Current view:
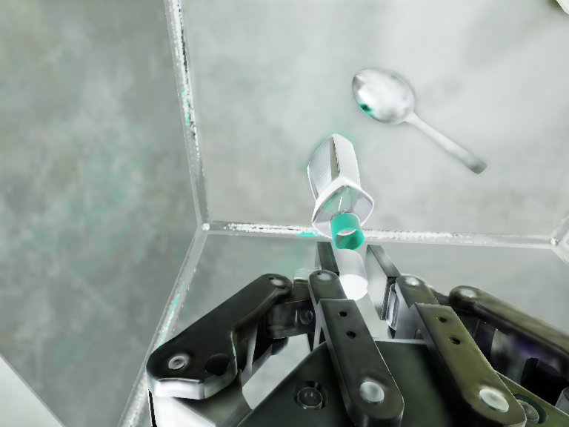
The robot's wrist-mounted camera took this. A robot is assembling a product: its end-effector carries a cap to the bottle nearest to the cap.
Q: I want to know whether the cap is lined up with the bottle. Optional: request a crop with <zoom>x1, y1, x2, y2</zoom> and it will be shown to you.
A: <zoom>270, 200, 400, 330</zoom>
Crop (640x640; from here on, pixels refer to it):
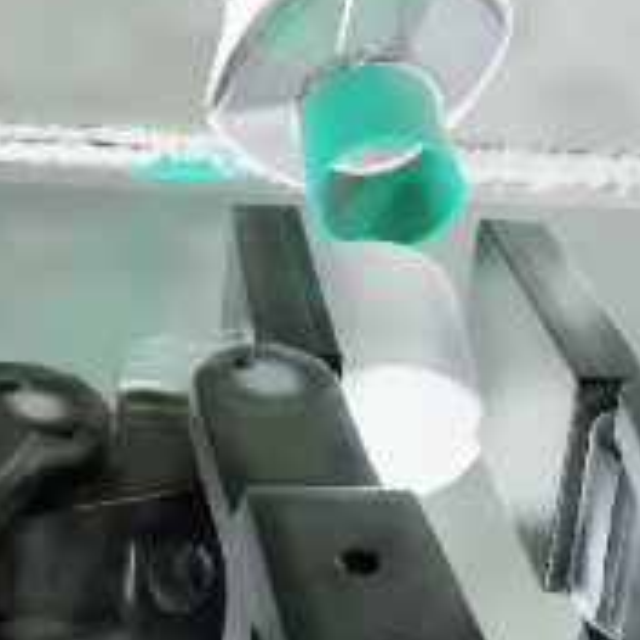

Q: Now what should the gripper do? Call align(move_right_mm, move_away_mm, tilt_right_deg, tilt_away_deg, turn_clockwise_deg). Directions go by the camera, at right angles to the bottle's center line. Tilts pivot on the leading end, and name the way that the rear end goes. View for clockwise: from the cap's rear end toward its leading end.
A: align(6.7, 7.8, -1, -2, 0)
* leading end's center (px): (352, 313)
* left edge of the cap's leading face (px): (252, 332)
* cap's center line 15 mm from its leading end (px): (374, 417)
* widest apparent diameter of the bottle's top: 156 px
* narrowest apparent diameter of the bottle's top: 116 px
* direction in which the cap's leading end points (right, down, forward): [-0.01, -0.61, 0.79]
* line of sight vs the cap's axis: 48°
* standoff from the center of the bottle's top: 27 mm
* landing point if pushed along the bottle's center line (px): (324, 161)
